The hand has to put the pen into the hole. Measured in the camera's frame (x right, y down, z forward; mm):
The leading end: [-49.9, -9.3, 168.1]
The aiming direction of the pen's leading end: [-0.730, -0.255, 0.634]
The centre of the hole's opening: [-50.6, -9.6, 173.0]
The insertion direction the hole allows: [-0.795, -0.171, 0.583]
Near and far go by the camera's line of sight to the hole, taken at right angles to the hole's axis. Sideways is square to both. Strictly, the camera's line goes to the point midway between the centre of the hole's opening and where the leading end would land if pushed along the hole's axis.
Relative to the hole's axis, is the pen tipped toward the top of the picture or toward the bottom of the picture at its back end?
Down
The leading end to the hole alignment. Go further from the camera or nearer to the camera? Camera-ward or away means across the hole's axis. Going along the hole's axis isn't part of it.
Further
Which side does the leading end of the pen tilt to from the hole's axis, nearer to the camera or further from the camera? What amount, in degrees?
Further, 4°
